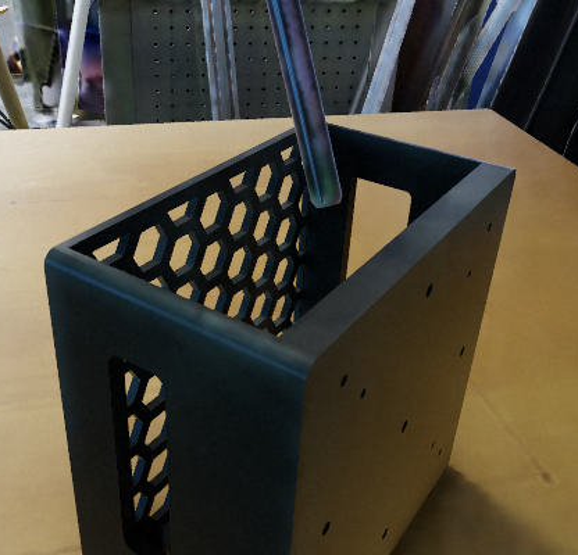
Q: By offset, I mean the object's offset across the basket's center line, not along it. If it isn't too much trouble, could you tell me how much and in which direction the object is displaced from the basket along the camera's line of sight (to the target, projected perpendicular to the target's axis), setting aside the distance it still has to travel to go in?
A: 7 mm toward the camera
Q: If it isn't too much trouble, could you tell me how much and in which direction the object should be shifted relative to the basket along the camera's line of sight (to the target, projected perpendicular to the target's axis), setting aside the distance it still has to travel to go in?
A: 7 mm away from the camera
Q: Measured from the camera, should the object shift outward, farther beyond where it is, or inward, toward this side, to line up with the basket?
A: Outward
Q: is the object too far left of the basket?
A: no
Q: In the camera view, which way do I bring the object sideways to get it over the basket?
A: To the left
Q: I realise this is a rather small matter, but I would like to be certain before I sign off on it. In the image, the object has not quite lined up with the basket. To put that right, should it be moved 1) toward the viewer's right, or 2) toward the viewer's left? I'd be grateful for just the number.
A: 2
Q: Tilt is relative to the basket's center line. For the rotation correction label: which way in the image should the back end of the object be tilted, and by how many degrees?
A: Right, 17.0°
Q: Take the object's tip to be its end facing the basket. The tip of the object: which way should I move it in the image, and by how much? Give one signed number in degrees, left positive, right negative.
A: 17.0°
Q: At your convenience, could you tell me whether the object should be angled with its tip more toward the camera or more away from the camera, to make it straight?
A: Away
